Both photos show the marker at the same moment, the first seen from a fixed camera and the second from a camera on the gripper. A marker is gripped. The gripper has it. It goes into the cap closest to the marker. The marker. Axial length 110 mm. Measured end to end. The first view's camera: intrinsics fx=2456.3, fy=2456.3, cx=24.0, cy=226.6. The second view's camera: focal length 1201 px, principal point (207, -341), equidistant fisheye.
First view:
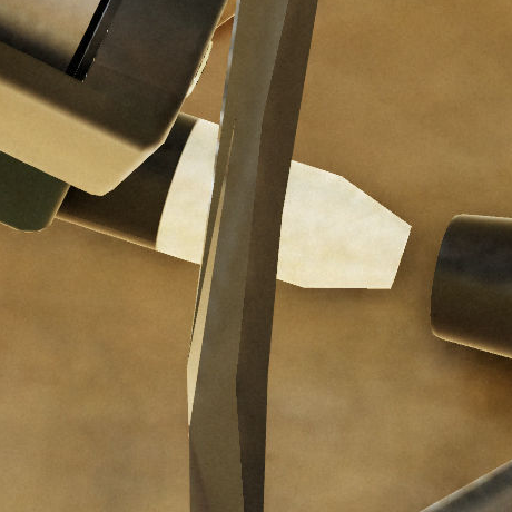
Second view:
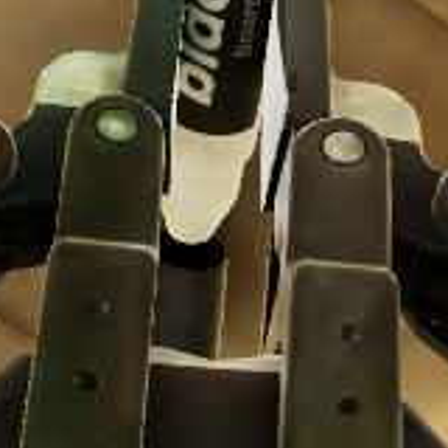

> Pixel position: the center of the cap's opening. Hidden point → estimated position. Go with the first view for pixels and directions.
(448, 275)

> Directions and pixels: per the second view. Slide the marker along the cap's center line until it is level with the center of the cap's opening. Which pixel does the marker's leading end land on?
(185, 255)

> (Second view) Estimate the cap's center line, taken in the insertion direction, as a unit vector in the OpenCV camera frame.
[-0.15, 0.99, 0.02]

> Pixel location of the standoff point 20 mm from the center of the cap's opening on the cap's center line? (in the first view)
(291, 247)

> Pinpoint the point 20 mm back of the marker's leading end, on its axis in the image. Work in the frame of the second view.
(204, 143)

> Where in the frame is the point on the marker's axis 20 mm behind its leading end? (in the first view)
(245, 206)

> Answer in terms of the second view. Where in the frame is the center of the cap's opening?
(186, 250)

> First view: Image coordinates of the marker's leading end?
(400, 257)

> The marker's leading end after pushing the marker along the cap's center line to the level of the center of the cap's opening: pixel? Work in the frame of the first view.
(447, 265)

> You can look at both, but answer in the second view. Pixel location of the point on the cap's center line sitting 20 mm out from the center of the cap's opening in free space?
(202, 155)

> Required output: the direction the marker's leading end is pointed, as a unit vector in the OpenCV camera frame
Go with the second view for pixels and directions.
[-0.13, 0.96, 0.25]

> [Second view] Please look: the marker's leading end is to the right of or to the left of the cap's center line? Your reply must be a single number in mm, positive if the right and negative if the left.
0.0

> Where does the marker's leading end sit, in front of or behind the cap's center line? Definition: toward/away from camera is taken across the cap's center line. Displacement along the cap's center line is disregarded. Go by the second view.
In front

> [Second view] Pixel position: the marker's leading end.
(189, 228)

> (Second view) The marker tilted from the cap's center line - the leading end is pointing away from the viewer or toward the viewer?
Away

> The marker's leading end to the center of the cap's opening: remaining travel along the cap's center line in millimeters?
5.8 mm
